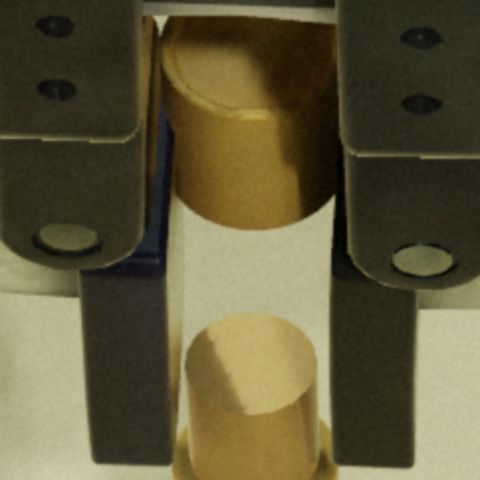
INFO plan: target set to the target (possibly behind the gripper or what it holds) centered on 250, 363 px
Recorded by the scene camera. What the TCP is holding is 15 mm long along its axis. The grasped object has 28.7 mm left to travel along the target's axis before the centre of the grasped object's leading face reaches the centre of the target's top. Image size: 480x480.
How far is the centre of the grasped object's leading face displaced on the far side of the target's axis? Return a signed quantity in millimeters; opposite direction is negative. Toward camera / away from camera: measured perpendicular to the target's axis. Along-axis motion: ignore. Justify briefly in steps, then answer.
Leading end at (255, 160), target at (250, 363)
Gap along the axis ≈ 28.7 mm
Pushed straight on, it lands at (264, 378)
Its miss has a component of 15.7 px to the near side
Scale that way ≈ 8.82 px/mm
Offset = 15.7 / 8.82 = 1.8 mm
=> -1.8
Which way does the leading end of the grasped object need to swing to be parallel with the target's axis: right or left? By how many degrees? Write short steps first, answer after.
Leading end at (255, 160)
10 mm back along its center line: (254, 84)
If it were straight, that would be at (251, 78)
The difference has a component of 2.2 px right
At about 12.28 px/mm, that's 2.2 / 12.28 = 0.2 mm
Its rear end leans asin(0.2 / 10) = 1° that way, so its leading end points left
=> right, 1 degree
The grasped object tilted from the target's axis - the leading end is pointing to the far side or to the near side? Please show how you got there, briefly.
Leading end at (255, 160)
10 mm back along its center line: (254, 84)
If it were straight, that would be at (251, 78)
The difference has a component of 5.7 px to the near side
At about 9.02 px/mm, that's 5.7 / 9.02 = 0.6 mm
Its rear end leans asin(0.6 / 10) = 3° that way, so its leading end points to the far side
=> far side
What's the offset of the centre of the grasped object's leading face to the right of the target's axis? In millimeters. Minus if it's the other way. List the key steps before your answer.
Leading end at (255, 160), target at (250, 363)
Gap along the axis ≈ 28.7 mm
Pushed straight on, it lands at (264, 378)
Its miss has a component of 13.4 px right
Scale that way ≈ 11.44 px/mm
Offset = 13.4 / 11.44 = 1.2 mm
=> 1.2
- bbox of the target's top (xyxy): [184, 312, 316, 414]
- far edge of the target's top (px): (248, 312)
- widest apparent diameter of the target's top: 132 px
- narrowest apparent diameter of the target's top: 100 px
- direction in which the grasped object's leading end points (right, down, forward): [0.07, 0.60, 0.80]
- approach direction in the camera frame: [0.09, 0.64, 0.76]
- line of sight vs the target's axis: 39 degrees
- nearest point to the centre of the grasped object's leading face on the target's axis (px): (240, 144)
